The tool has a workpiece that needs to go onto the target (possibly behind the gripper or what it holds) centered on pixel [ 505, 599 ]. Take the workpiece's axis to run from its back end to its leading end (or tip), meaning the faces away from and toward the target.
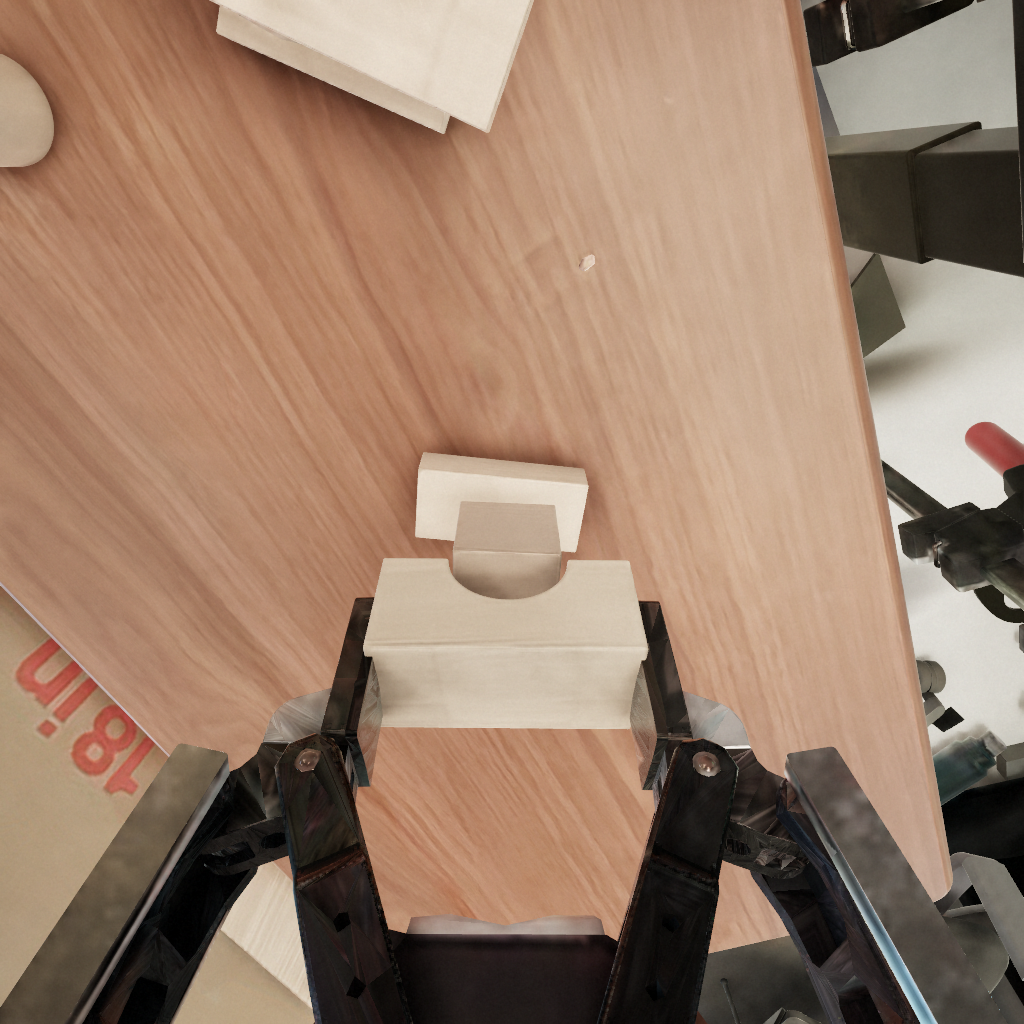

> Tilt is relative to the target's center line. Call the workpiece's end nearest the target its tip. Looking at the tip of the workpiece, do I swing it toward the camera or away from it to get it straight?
Away
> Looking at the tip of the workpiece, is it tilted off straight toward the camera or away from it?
Toward
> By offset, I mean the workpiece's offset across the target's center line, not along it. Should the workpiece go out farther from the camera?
Yes
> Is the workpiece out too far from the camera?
No
